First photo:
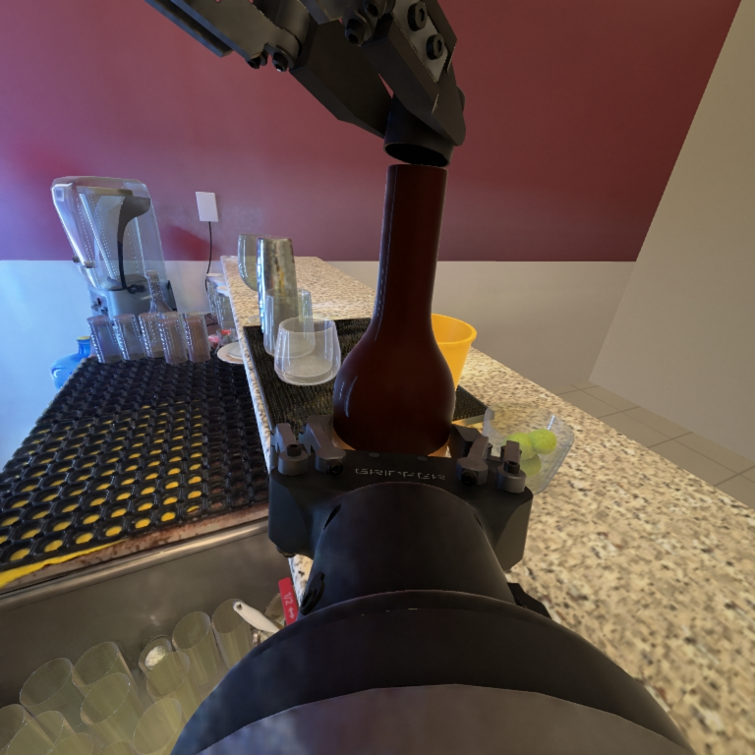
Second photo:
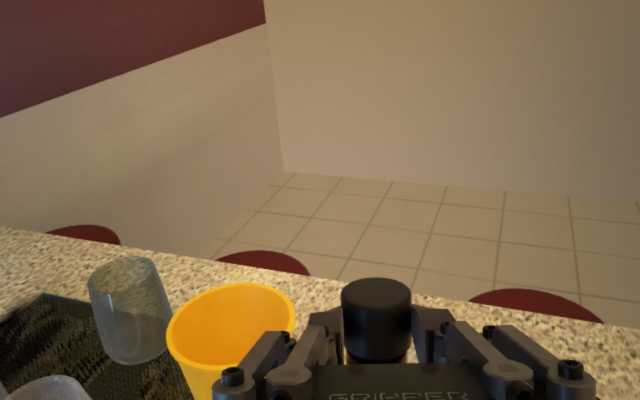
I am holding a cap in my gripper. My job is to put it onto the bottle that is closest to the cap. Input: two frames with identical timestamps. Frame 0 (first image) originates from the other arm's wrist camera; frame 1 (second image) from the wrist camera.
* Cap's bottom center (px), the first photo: [416, 156]
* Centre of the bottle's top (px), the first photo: [417, 167]
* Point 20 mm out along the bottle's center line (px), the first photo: [423, 113]
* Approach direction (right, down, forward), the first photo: [-0.07, 0.89, 0.46]
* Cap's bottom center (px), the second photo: [376, 339]
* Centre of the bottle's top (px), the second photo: [376, 343]
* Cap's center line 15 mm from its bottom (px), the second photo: [376, 309]
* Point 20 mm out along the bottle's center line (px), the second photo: [375, 309]
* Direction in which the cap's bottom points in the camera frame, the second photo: [0.05, 0.96, 0.27]
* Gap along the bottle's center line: 4.2 mm
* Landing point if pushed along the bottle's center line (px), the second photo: [377, 346]
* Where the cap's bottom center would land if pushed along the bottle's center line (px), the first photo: [415, 167]
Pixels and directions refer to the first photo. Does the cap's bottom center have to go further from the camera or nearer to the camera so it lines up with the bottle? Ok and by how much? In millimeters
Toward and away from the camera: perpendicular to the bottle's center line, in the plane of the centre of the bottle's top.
Further, 1.7 mm
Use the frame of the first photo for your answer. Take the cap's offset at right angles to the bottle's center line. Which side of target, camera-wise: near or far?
Near.
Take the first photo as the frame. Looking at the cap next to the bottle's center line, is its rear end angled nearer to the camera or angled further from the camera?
Further
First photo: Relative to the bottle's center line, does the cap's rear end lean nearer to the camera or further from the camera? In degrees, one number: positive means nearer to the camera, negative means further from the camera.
-8
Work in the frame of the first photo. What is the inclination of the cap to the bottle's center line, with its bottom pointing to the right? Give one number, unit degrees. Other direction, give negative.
-8
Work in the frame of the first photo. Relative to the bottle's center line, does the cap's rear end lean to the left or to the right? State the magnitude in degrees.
Right, 8°
